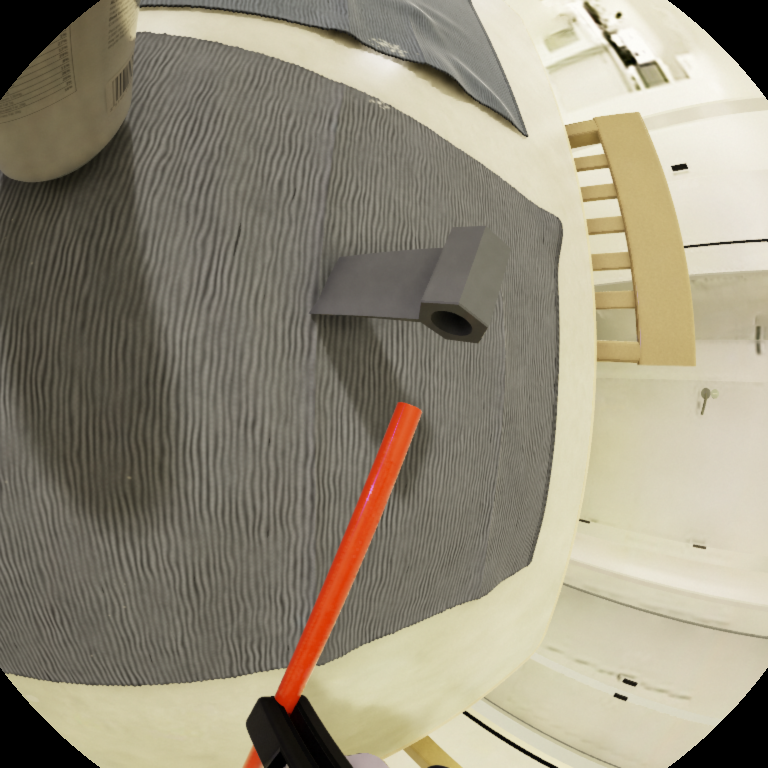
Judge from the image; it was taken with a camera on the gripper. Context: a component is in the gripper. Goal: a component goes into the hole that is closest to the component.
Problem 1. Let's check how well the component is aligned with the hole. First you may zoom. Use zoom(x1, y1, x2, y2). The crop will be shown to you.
zoom(320, 250, 550, 480)
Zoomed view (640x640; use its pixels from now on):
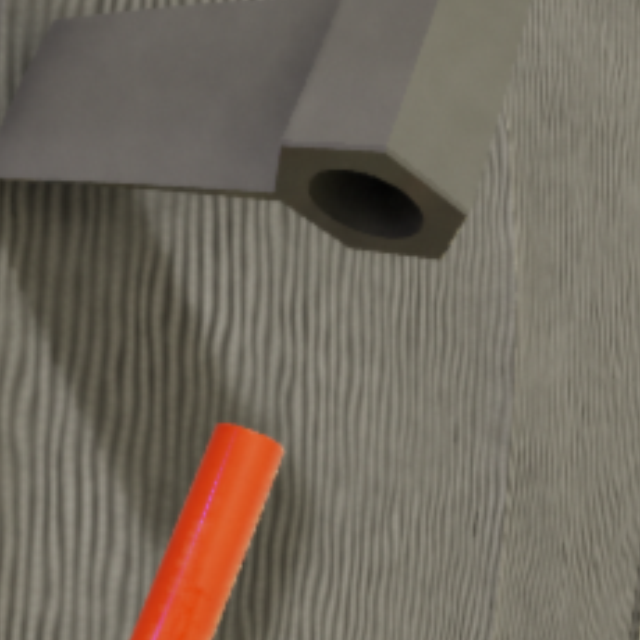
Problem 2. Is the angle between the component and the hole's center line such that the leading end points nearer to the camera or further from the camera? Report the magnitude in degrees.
0 deg
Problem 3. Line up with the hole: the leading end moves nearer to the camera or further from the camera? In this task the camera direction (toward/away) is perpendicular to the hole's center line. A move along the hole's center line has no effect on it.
nearer
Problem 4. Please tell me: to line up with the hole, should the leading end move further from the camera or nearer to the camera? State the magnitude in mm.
4 mm nearer
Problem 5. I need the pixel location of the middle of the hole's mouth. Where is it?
[365, 205]
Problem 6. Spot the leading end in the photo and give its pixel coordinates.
[250, 438]
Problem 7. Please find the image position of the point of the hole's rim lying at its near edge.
[376, 177]
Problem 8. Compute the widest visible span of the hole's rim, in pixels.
122
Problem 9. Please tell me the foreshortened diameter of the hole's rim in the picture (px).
57
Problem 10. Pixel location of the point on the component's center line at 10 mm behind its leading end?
[214, 530]
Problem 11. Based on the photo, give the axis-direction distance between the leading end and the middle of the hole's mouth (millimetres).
27
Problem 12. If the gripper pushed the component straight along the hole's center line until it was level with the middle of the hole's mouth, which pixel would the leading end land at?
[338, 212]
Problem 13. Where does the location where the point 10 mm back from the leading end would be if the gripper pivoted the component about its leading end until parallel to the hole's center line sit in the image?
[212, 530]
